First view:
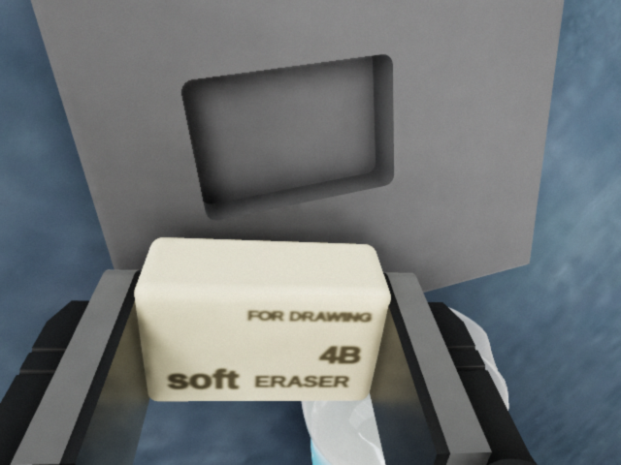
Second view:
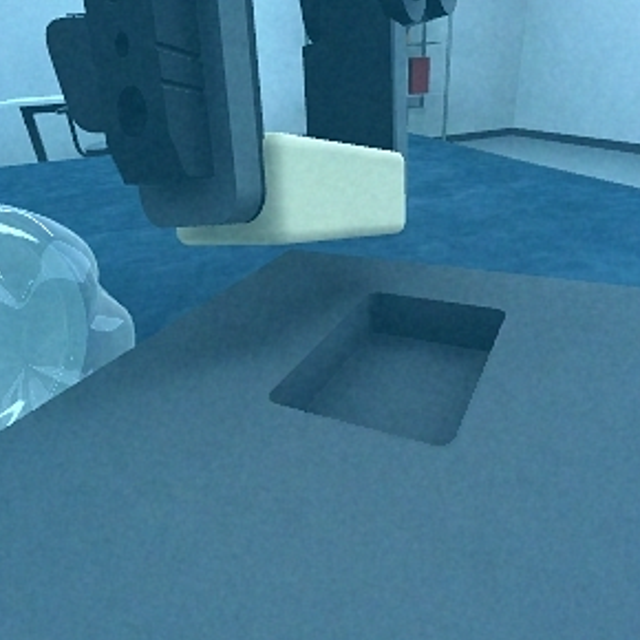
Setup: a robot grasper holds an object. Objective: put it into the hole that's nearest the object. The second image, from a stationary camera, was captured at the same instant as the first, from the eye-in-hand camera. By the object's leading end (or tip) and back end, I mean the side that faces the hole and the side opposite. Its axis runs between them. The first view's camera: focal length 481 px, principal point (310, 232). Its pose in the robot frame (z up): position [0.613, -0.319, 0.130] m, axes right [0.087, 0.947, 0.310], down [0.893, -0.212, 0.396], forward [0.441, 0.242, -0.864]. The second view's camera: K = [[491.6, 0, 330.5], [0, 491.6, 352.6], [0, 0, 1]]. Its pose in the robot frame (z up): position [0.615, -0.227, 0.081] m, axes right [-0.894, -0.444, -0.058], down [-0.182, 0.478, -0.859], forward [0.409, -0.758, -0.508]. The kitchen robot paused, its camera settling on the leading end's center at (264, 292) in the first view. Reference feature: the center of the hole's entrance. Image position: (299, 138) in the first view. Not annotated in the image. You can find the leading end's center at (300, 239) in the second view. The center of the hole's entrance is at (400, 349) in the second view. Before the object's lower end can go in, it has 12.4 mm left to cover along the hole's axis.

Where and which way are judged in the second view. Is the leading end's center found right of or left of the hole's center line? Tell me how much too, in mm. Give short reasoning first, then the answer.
Leading end at (300, 239), hole at (400, 349)
Gap along the axis ≈ 12.4 mm
Pushed straight in, it lands at (306, 297)
Its miss has a component of 90.6 px left
Scale that way ≈ 5.35 px/mm
Offset = 90.6 / 5.35 = 16.9 mm
=> left, 16.9 mm

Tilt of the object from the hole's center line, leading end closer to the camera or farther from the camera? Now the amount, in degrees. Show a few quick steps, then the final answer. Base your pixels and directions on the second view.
If it were straight, the object would be seen about 73° from end-on
It's seen about 88° from end-on
Its back end leans 88 - 73 = 15° farther from the camera, so its leading end points closer to the camera
=> closer, 15°

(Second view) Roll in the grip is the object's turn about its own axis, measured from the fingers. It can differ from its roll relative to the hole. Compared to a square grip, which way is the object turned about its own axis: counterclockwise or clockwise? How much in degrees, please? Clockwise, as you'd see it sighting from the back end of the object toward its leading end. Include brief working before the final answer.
Across its leading end, its midline runs from (253, 239) to (355, 237)
Square in the fingers, that would run from (252, 240) to (356, 237)
So it's rolled about 1° clockwise
=> clockwise, 1°

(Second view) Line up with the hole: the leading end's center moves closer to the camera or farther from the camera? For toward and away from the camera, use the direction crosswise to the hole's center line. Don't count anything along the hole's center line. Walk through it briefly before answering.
The second view: leading end at (300, 239), hole at (400, 349)
The first view: leading end at (264, 292), hole at (299, 138)
Let g be the gap along the axis, d the offset away from the second view's camera, and s the offset to the right in the second view
s ≈ -16.9 mm
In the second view it looks 21.3 mm out along the axis: 0.86 g + 0.5 d + 0.06 s = 21.3
In the first view it looks 27.4 mm across the axis (down is positive): 0.95 d - 0.32 s = 27.4
Solving: g = 12.5 mm, d = 23.1 mm
=> closer

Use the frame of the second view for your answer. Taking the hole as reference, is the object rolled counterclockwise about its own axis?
no

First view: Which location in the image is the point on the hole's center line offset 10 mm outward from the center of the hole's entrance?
(315, 151)

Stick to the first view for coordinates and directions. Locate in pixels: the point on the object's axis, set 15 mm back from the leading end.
(263, 350)

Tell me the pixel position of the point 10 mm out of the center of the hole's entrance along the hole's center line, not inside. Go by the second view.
(401, 294)

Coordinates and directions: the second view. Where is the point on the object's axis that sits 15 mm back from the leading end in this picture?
(295, 156)

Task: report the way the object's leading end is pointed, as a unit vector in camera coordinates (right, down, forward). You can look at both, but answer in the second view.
[0.04, 0.96, 0.26]

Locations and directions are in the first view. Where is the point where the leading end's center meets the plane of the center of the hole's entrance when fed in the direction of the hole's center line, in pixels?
(251, 263)

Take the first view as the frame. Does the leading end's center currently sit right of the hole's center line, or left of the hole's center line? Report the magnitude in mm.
left, 11.1 mm

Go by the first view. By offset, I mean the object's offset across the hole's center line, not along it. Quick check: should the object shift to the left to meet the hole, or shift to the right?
It should shift to the right.

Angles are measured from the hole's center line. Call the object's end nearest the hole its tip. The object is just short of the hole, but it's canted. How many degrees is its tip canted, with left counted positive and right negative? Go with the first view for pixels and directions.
-13°

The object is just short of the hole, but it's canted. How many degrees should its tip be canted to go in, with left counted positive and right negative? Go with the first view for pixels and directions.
+13°
